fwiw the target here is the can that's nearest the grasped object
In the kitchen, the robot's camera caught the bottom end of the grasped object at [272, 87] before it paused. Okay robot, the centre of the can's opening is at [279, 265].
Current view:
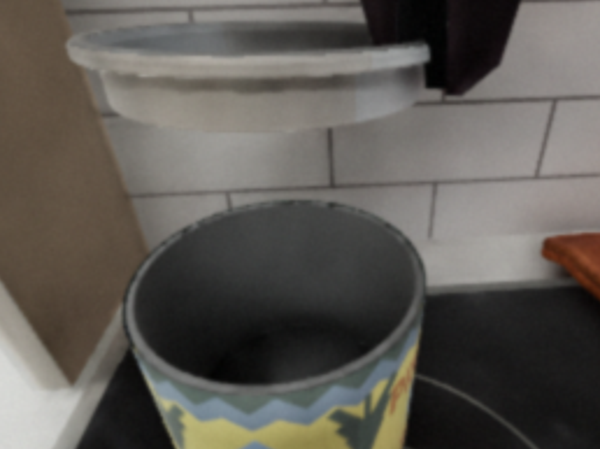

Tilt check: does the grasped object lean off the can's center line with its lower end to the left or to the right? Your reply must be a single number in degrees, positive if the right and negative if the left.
-1
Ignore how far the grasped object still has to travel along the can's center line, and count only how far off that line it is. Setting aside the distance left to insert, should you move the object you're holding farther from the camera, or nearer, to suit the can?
Nearer
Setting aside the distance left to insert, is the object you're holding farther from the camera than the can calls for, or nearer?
Farther
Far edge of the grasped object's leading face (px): [268, 64]
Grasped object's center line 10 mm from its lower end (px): [268, 31]
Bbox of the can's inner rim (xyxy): [135, 203, 414, 383]
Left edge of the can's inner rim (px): [138, 282]
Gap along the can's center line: 35 mm
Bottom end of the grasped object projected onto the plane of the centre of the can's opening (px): [287, 235]
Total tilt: 1°
